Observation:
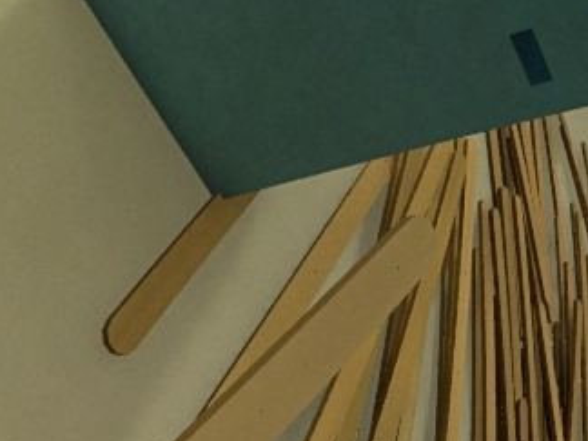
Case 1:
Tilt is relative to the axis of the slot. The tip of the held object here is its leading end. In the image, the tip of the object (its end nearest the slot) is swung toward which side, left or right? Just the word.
right
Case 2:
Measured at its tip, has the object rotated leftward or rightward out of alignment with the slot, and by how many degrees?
Rightward, 14°
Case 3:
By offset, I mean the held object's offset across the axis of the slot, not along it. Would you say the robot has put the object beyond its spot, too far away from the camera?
Yes
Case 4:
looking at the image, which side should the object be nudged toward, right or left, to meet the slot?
right
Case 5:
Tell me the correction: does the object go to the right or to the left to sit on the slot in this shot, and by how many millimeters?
To the right, 4.8 millimeters
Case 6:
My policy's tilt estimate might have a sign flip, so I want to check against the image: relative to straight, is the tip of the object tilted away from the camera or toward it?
The tip is tilted away from the camera.
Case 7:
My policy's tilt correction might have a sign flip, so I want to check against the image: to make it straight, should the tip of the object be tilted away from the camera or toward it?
The tip should be tilted toward the camera.
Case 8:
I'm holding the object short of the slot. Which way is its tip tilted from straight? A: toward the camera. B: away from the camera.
B
